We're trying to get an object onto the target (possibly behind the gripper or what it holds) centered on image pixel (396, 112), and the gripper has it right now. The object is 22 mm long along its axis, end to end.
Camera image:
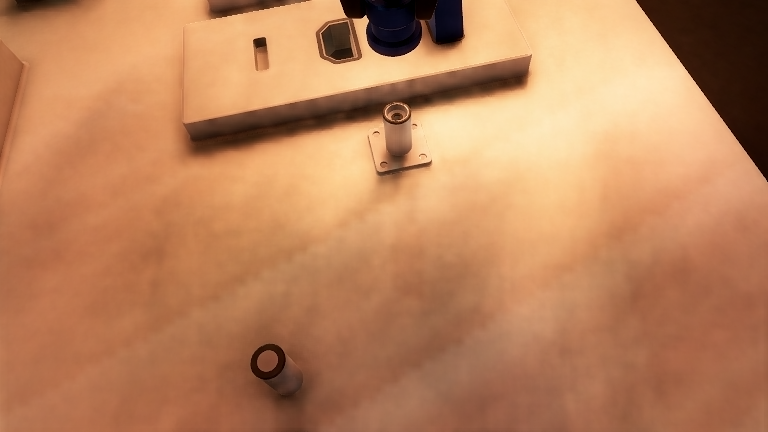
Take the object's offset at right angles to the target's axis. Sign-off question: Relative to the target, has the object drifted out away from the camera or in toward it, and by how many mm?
Out away from the camera, 7.8 mm
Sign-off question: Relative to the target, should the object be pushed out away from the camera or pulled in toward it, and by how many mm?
In toward the camera, 7.8 mm
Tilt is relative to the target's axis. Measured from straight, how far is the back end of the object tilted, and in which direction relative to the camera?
4°, toward the camera
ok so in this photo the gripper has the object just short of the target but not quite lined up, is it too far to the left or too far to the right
too far to the right
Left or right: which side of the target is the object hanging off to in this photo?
right
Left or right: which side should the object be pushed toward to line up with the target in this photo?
left
